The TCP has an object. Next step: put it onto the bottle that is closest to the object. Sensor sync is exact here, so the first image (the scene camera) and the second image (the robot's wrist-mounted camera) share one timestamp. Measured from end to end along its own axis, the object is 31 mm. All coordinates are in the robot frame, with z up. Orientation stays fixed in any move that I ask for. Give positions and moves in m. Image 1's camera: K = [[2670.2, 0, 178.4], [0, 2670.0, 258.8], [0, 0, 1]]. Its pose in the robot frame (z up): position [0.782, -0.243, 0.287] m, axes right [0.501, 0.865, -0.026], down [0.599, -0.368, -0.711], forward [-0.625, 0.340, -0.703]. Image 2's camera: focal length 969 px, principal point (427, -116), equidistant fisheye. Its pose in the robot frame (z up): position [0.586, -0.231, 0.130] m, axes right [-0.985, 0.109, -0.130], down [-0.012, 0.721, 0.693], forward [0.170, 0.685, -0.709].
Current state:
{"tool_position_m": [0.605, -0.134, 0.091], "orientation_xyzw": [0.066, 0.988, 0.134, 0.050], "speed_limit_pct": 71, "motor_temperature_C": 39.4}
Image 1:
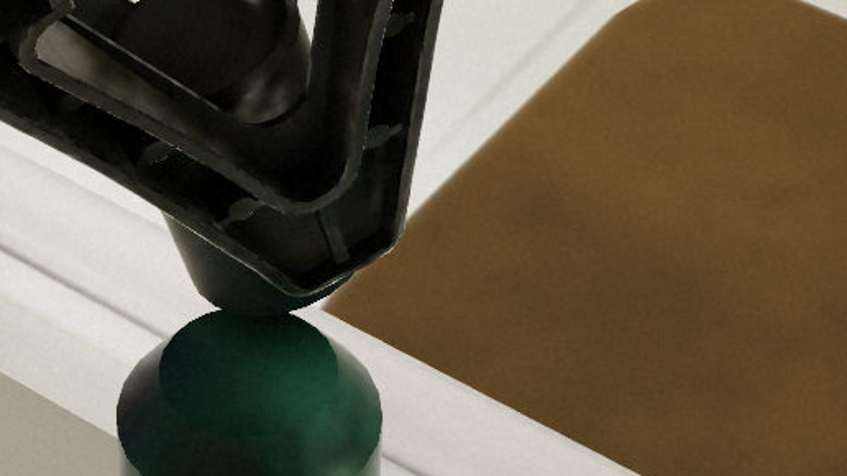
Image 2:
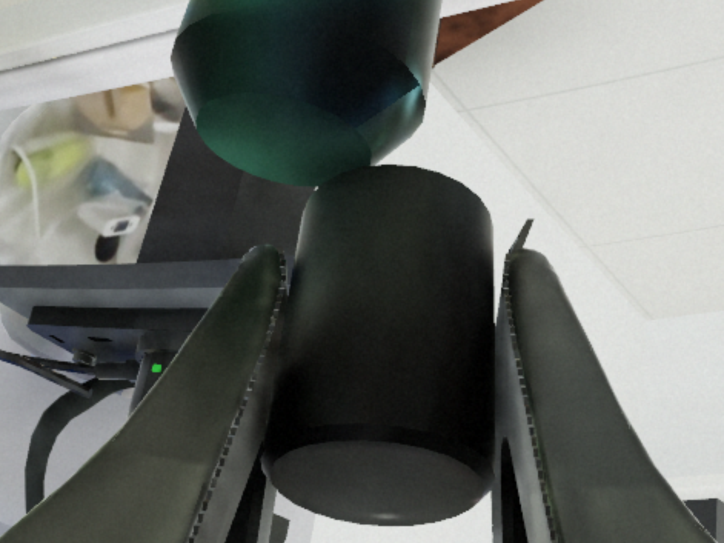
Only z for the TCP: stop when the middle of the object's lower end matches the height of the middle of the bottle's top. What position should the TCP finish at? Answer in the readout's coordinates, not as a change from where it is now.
[0.605, -0.134, 0.087]
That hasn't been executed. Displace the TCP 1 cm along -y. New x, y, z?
[0.605, -0.144, 0.091]
